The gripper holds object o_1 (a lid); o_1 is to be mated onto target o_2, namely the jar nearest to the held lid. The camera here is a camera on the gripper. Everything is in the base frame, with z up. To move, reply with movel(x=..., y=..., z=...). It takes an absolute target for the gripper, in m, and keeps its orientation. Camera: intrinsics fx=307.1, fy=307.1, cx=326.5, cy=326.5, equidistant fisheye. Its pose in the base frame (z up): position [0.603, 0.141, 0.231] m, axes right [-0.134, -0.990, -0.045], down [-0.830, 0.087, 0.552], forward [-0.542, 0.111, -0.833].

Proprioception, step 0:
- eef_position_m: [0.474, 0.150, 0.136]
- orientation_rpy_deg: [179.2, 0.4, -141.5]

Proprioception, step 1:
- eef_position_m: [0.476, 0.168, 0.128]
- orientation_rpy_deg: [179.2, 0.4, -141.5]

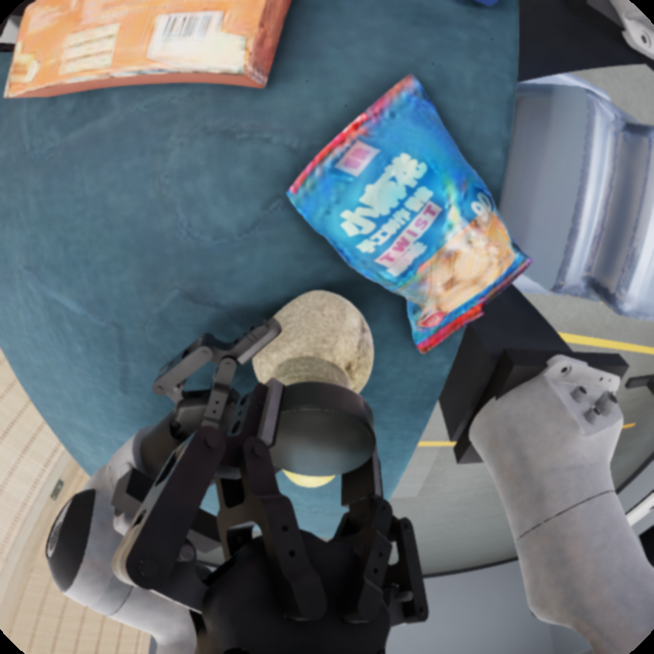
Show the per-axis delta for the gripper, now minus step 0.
[0.002, 0.018, -0.008]
